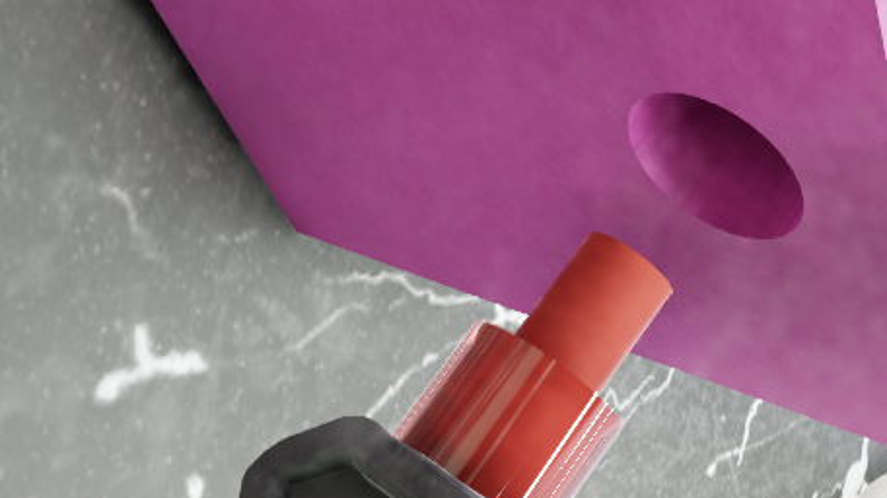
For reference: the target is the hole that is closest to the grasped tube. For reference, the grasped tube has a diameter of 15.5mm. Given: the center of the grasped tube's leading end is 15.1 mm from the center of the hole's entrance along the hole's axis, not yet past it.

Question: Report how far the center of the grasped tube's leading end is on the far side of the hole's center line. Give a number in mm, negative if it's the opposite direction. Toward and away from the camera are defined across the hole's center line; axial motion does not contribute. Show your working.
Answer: Leading end at [630, 263], hole at [714, 168]
Gap along the axis ≈ 15.1 mm
Pushed straight in, it lands at [715, 146]
Its miss has a component of 19.2 px nearer to the camera
Scale that way ≈ 5.67 px/mm
Offset = 19.2 / 5.67 = 3.4 mm
Answer: -3.4

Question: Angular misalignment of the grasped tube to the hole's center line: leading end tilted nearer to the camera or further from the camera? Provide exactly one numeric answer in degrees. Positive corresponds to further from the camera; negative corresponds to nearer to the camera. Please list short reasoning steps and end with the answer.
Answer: If it were straight, the grasped tube would be seen about 63° from end-on
It's seen about 76° from end-on
Its back end leans 76 - 63 = 13° further from the camera, so its leading end points nearer to the camera
Answer: -13

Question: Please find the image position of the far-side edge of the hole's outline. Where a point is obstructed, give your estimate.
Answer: [684, 209]

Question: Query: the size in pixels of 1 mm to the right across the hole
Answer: 10.5

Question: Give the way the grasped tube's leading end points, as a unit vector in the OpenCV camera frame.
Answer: [0.57, -0.78, 0.26]

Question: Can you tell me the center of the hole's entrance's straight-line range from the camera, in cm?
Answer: 14.3 cm

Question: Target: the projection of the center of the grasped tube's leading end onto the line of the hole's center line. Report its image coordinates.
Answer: [630, 284]

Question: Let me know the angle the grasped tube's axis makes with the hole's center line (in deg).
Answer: 13
